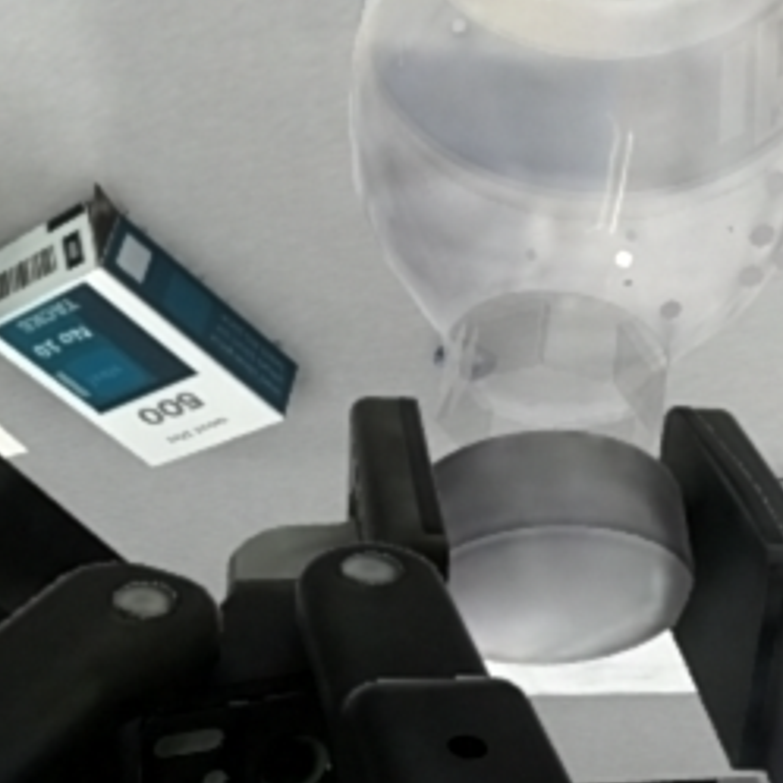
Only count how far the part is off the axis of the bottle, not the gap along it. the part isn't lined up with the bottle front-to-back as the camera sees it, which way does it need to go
forward, toward the camera

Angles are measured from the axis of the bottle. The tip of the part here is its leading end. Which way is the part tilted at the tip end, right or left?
Left

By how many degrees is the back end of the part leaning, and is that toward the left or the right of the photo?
10.9°, toward the right.

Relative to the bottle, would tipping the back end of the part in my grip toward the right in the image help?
No
